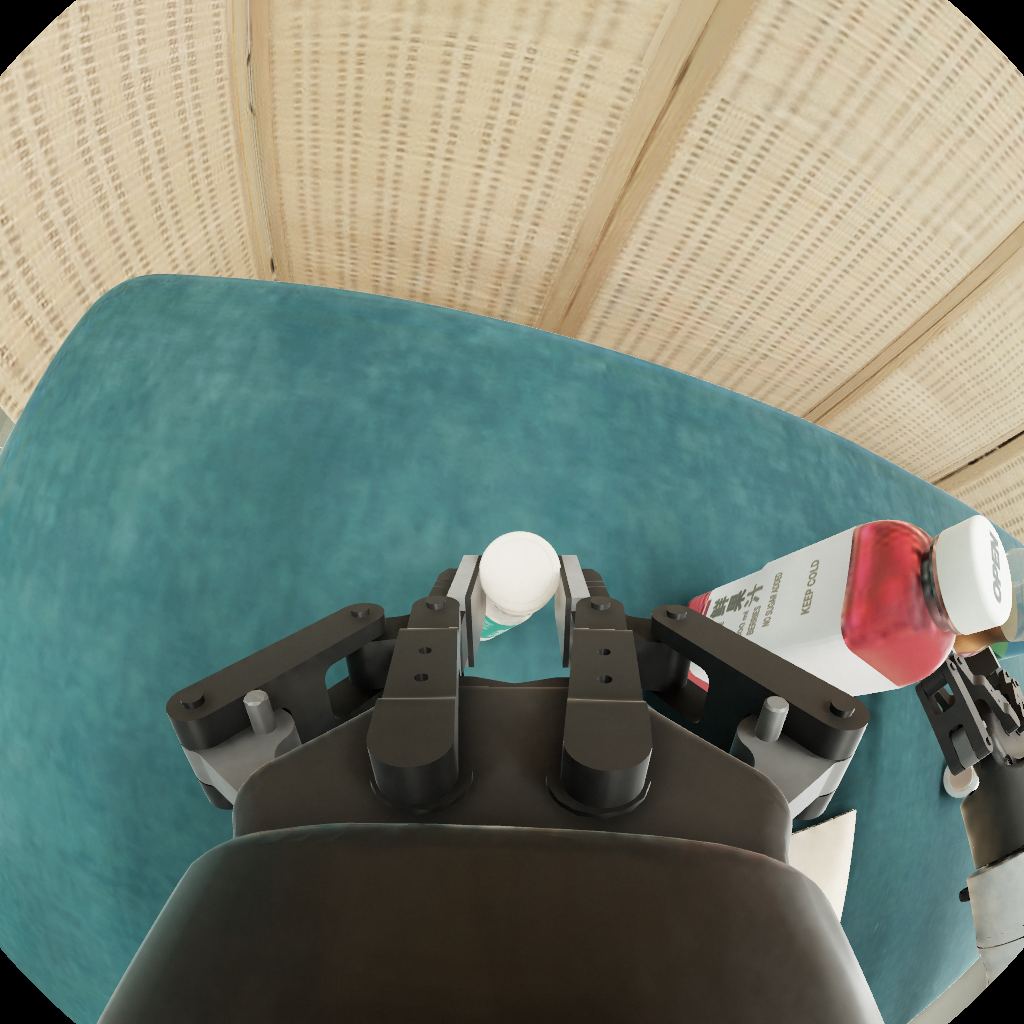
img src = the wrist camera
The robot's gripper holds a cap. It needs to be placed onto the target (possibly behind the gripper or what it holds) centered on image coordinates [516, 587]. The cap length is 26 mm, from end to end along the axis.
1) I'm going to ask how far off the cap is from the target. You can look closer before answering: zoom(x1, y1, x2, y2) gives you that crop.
zoom(460, 510, 590, 640)
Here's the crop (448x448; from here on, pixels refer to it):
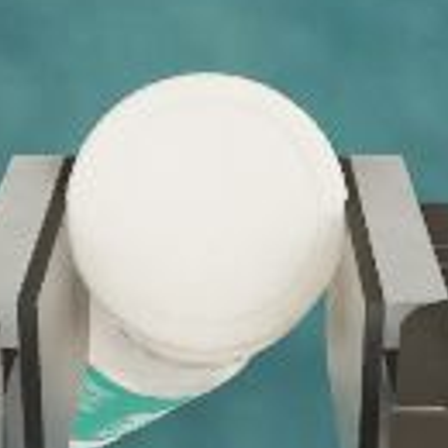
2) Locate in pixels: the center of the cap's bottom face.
x=206, y=243
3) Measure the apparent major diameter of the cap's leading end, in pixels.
241 px
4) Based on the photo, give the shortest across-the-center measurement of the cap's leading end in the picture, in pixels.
237 px
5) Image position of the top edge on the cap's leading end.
x=205, y=124
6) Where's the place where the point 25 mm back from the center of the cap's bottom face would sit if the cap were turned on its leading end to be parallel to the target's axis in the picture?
x=272, y=181
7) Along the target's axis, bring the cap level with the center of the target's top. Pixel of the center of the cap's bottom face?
x=197, y=250
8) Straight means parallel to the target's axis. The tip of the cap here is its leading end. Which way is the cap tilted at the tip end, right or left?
Right
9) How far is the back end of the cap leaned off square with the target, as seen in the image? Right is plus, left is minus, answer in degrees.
-14°
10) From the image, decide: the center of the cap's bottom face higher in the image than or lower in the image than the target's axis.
higher
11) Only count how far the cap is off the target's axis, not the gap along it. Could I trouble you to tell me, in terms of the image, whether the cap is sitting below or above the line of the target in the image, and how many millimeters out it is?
Above, 1.8 mm
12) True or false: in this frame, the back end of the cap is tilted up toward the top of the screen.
False
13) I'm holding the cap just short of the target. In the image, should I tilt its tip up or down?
Down
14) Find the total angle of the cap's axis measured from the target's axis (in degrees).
15°
